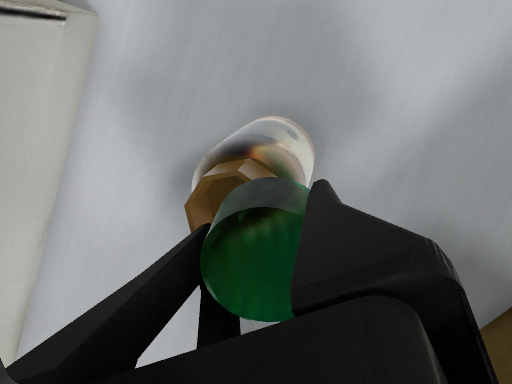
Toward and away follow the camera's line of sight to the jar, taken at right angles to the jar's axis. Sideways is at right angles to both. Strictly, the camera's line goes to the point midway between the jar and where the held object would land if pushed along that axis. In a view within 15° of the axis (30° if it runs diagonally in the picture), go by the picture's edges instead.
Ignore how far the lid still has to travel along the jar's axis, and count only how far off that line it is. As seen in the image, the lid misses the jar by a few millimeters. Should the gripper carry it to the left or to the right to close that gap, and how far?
To the left, 12.4 mm

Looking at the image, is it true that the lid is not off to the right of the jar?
No

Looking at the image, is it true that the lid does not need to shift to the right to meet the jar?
Yes

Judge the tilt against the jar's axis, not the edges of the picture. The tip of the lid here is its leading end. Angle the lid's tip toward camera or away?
away

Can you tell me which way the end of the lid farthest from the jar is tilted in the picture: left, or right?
Right

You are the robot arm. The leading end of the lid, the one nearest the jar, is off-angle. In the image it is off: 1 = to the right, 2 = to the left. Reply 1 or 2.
2
